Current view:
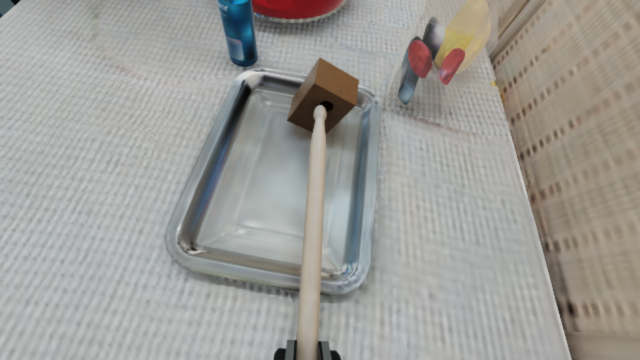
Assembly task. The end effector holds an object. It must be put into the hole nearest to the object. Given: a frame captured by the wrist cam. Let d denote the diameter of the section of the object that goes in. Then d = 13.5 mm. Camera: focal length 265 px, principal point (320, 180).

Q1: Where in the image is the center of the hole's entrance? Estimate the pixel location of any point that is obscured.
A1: (326, 105)
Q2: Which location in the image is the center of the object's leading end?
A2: (320, 106)
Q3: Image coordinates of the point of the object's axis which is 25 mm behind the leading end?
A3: (319, 125)
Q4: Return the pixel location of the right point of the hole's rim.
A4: (333, 107)
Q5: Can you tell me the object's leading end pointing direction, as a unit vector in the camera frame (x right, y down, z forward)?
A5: [0.04, -0.90, 0.44]
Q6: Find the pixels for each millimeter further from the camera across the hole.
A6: 0.7
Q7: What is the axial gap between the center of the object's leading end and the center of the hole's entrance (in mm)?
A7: 2
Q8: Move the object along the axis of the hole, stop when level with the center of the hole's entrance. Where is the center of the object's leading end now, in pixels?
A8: (320, 105)
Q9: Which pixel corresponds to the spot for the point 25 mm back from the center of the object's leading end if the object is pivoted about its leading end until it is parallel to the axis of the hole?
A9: (317, 125)
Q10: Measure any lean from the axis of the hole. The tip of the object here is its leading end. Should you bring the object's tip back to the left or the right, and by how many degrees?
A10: The right, 6°
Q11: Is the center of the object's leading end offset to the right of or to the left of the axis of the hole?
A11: left
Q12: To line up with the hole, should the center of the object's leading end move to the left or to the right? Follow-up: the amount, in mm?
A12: 6 mm right
